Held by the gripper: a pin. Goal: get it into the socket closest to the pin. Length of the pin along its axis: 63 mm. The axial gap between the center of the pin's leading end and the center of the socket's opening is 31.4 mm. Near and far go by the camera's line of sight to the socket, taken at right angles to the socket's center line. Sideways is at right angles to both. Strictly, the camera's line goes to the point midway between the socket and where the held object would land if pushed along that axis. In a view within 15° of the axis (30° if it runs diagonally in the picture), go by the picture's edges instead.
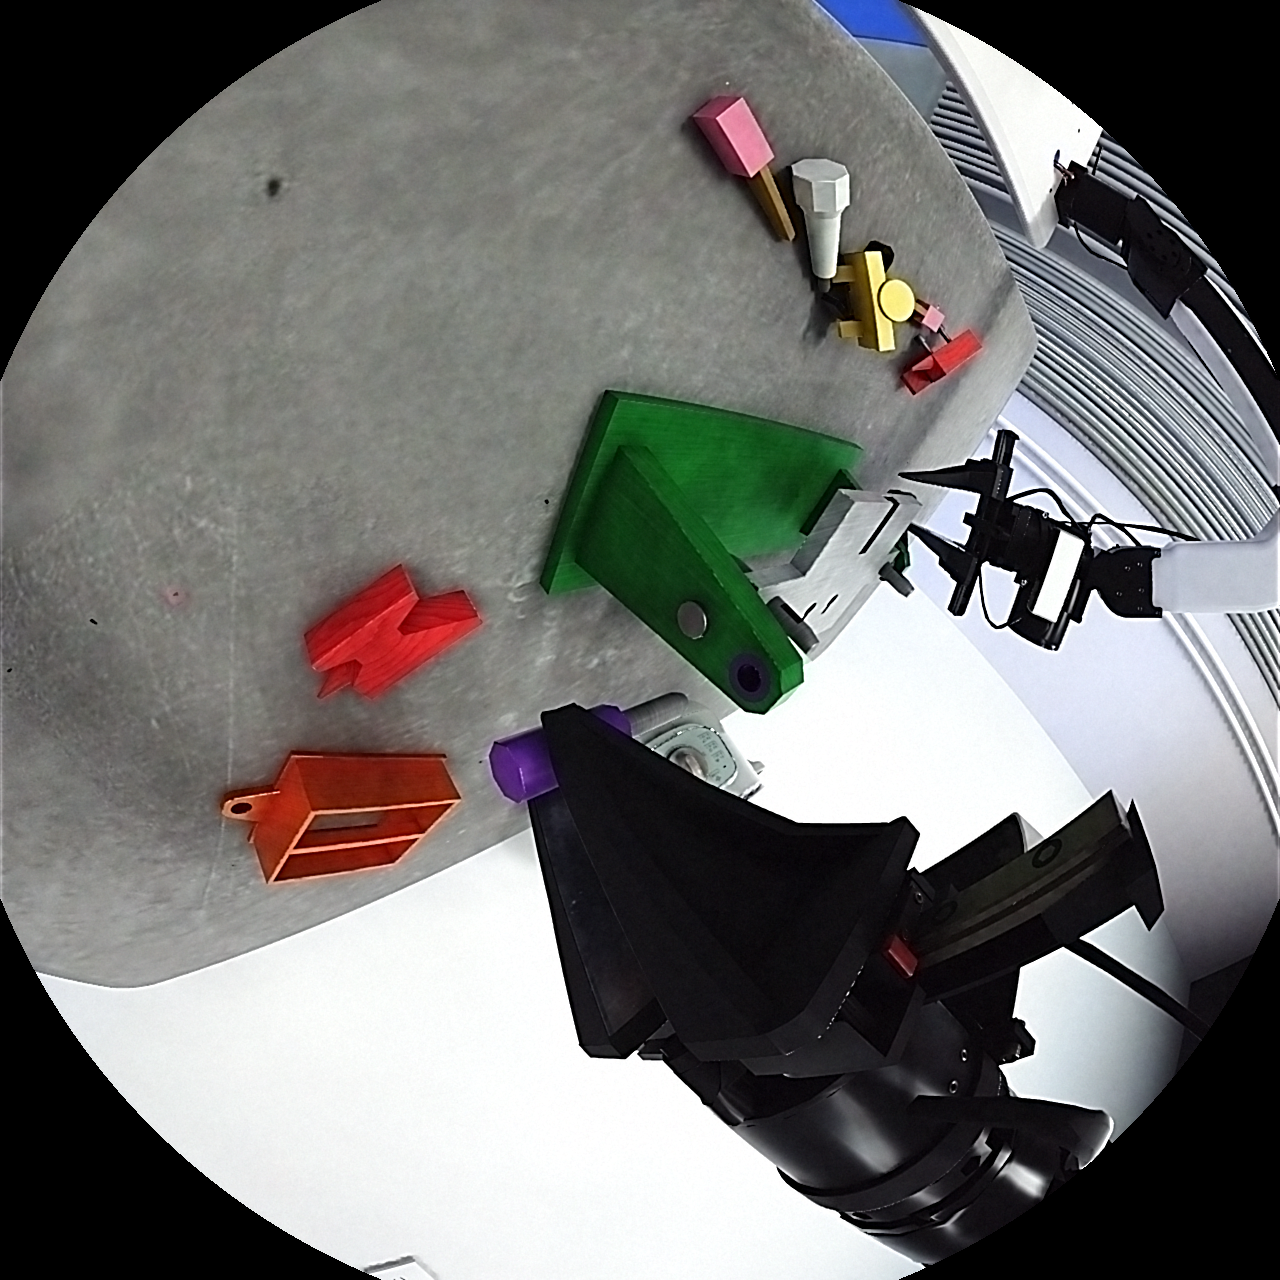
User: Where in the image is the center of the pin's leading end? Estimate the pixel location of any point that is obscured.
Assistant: (681, 701)
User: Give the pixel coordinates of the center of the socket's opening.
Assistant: (749, 678)
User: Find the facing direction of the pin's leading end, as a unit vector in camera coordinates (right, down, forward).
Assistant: [0.68, -0.17, 0.71]
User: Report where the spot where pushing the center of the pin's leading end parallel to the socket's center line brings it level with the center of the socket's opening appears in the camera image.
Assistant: (742, 672)
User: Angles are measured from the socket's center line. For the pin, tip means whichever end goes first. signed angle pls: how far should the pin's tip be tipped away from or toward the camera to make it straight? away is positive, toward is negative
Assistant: -7°
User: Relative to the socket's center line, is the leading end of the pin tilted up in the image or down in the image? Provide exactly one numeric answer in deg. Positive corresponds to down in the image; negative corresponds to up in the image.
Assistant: 1
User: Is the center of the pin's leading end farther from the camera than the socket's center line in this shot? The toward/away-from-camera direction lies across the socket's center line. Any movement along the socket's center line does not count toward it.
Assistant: Yes
